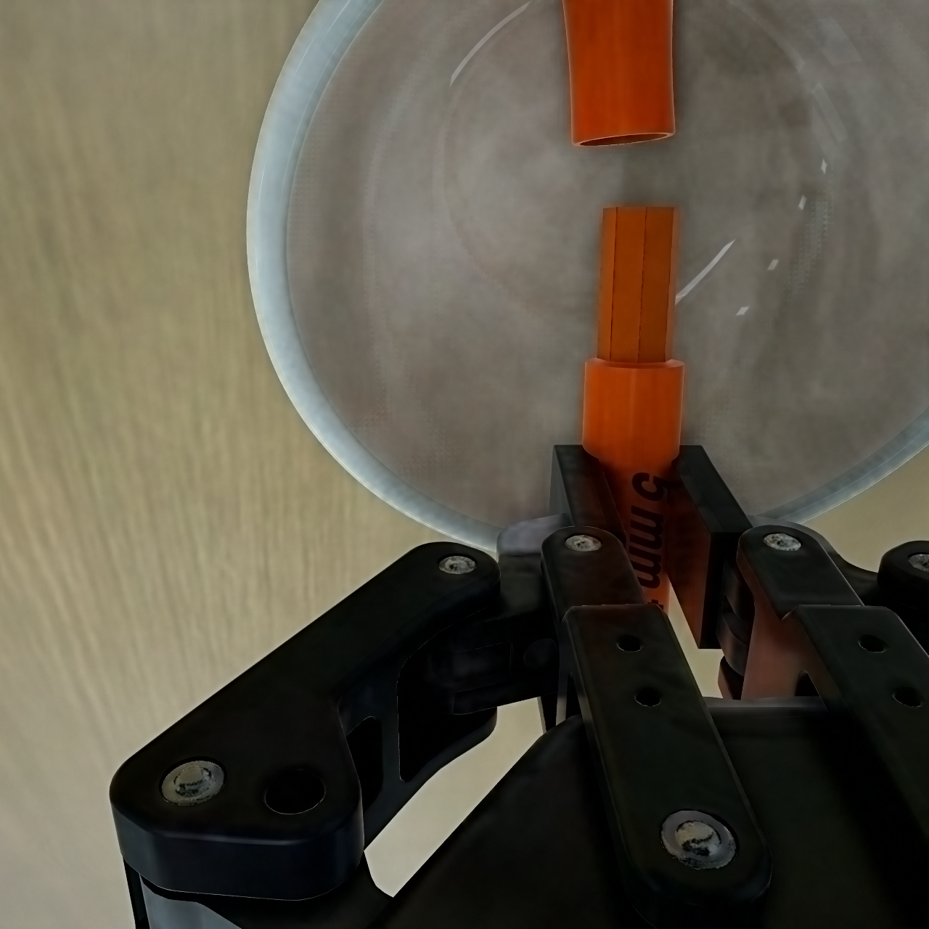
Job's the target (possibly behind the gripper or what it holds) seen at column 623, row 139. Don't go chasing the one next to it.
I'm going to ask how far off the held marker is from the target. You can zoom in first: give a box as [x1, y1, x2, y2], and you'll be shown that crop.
[400, 30, 790, 420]
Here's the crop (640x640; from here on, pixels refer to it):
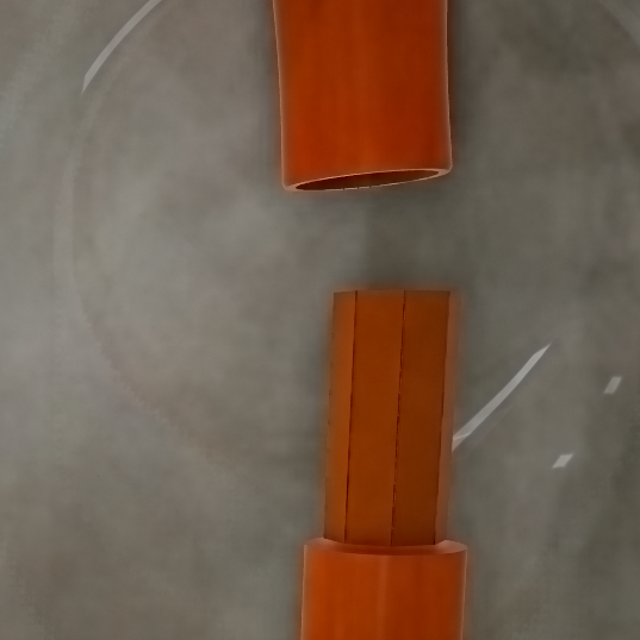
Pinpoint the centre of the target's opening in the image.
(366, 180)
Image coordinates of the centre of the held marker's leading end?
(397, 292)
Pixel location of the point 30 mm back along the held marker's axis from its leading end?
(383, 571)
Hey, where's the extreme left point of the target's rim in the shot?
(295, 187)
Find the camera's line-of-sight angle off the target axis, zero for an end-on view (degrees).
85 degrees
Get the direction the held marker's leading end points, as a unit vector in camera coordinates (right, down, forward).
[0.00, -0.97, -0.24]
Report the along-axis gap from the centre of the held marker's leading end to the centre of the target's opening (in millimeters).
11.7 mm
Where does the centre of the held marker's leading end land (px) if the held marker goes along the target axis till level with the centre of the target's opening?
(393, 177)
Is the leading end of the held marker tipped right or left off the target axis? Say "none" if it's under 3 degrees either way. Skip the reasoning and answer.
right
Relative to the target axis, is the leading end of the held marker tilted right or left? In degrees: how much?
right, 5 degrees
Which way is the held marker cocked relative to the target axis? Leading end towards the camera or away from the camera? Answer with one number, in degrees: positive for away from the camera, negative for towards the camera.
1
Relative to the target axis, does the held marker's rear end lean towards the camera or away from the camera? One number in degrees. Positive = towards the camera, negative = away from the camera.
1
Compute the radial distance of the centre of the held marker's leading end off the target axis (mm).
2.8 mm
